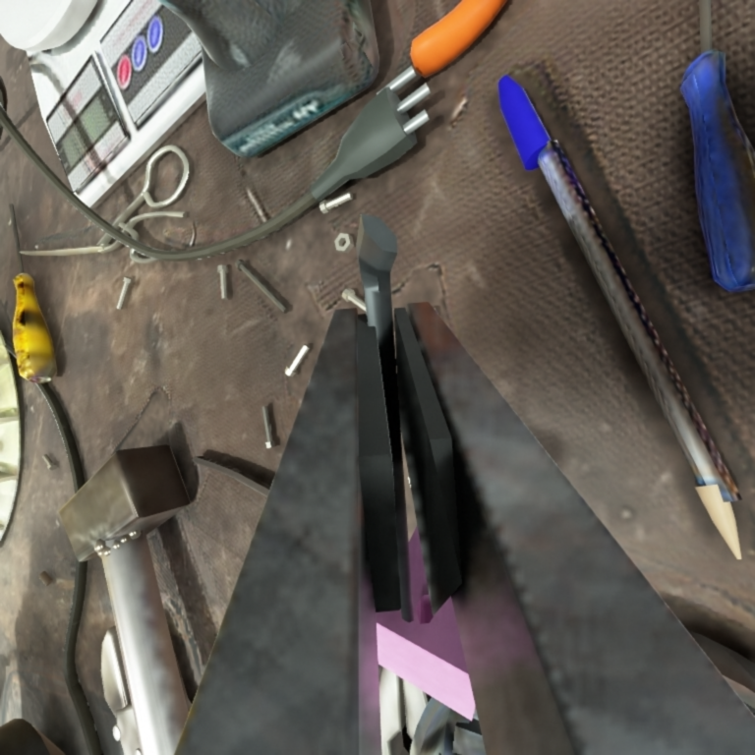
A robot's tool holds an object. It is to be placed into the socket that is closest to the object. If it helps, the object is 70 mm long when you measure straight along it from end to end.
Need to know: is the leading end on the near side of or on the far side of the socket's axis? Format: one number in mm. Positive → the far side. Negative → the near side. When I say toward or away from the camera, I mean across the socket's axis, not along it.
-2.9

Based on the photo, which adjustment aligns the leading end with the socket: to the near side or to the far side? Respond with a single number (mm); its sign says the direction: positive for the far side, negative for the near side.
2.9

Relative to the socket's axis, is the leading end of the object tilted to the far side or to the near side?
near side

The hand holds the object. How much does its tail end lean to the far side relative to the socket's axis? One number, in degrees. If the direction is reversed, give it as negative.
25

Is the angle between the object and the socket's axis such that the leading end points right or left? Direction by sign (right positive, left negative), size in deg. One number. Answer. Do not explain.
3

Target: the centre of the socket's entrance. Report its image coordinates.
(426, 608)

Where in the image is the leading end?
(410, 621)

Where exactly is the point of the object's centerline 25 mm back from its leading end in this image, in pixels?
(397, 502)

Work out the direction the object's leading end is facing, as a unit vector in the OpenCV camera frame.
[0.11, 0.98, 0.19]

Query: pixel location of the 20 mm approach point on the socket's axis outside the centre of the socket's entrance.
(425, 554)

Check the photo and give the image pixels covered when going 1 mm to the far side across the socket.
5.4

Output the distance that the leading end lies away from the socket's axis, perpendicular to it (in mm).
4.3
